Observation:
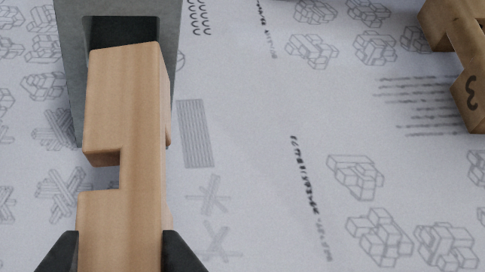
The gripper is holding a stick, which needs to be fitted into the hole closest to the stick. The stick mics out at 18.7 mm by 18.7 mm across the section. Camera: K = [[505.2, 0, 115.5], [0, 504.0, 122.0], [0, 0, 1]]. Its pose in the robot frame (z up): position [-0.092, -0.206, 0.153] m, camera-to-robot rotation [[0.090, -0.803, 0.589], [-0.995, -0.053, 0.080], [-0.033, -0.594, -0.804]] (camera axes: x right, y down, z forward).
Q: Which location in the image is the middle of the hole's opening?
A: (121, 44)

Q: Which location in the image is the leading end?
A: (131, 65)

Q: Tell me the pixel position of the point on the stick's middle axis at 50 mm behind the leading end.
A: (126, 243)

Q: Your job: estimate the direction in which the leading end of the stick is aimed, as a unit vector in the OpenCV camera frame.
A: [0.04, -0.85, 0.52]

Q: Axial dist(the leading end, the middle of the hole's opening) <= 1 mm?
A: No

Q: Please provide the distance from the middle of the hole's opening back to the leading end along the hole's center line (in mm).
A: 4.0 mm

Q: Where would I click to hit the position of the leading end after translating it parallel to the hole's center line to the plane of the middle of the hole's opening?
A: (131, 54)

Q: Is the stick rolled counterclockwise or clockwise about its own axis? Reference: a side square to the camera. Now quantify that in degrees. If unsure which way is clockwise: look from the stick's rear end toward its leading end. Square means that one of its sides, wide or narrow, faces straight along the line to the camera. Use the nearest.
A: Counterclockwise, 14 degrees

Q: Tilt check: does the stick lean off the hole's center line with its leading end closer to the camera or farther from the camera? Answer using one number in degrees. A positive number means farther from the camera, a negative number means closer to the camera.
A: -5

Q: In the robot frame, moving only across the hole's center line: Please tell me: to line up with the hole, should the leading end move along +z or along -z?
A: +z

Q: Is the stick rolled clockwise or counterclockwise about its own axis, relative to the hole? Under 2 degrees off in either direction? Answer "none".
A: Counterclockwise

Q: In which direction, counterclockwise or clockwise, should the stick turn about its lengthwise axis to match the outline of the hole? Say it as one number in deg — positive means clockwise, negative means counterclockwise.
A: 13

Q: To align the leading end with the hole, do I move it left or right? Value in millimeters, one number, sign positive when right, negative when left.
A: -2.9

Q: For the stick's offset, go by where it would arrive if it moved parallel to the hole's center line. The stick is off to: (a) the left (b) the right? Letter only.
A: b

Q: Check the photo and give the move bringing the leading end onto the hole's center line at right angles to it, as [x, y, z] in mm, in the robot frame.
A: [-0.1, 2.7, 4.1]

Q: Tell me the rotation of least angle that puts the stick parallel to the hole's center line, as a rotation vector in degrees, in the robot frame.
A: [0, 5, 0]

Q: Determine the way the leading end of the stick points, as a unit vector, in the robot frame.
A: [0.99, 0.05, 0.09]

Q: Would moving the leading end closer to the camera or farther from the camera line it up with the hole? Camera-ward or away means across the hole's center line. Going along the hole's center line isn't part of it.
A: Closer

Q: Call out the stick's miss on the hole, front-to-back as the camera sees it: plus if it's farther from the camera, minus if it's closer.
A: +3.9 mm
